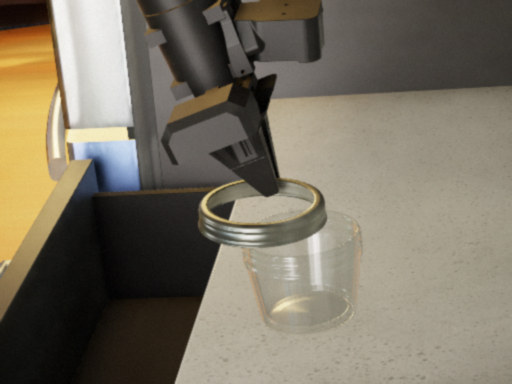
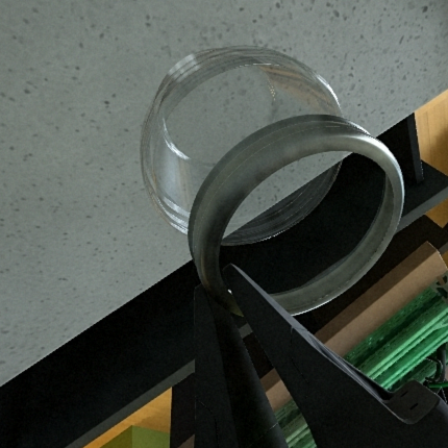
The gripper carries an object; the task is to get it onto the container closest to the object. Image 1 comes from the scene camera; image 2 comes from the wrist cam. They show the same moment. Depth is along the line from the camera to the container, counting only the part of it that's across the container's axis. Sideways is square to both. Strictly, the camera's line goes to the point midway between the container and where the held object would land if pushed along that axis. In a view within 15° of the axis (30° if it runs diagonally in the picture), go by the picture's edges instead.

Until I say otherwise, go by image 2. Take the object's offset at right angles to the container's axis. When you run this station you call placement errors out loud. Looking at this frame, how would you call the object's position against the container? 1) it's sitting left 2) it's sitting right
2
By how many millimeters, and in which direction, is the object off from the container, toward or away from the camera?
25.5 mm away from the camera
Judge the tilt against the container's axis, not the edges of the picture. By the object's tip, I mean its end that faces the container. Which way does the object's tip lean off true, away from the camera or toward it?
Away
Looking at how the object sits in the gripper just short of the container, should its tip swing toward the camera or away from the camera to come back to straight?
Its tip should swing 2° toward the camera.
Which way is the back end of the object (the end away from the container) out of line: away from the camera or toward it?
Toward it
